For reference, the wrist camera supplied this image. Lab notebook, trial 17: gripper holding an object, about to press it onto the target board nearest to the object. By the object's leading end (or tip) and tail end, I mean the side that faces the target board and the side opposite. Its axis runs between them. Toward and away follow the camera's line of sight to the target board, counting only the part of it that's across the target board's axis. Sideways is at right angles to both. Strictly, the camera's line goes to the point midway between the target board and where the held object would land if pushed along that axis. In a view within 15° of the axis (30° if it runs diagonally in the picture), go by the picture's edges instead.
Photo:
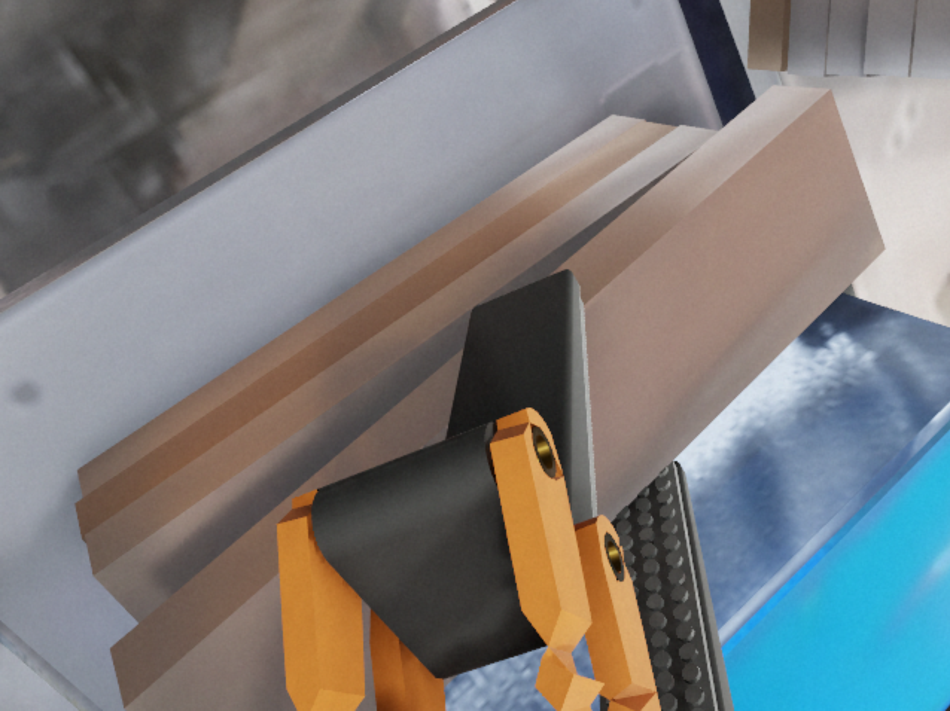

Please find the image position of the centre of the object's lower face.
(541, 401)
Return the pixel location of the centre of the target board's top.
(492, 395)
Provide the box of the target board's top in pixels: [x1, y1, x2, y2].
[90, 129, 770, 709]
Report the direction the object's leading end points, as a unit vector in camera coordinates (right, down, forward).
[-0.54, -0.22, 0.81]
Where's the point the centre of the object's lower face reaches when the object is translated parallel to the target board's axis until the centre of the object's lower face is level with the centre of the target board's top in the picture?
(485, 363)
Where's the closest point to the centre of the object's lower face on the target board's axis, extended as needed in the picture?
(547, 435)
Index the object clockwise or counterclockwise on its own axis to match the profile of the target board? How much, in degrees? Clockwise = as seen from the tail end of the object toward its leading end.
clockwise, 4°
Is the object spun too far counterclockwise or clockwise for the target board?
Counterclockwise
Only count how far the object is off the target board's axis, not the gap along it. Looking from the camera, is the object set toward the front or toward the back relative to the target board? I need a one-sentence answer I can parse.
It is set toward the front.
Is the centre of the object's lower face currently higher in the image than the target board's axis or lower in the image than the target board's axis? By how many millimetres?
higher, 5 mm
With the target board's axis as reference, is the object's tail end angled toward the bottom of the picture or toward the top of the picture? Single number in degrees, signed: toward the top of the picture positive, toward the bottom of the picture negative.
1
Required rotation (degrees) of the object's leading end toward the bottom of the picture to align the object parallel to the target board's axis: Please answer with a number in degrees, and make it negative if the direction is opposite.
-1
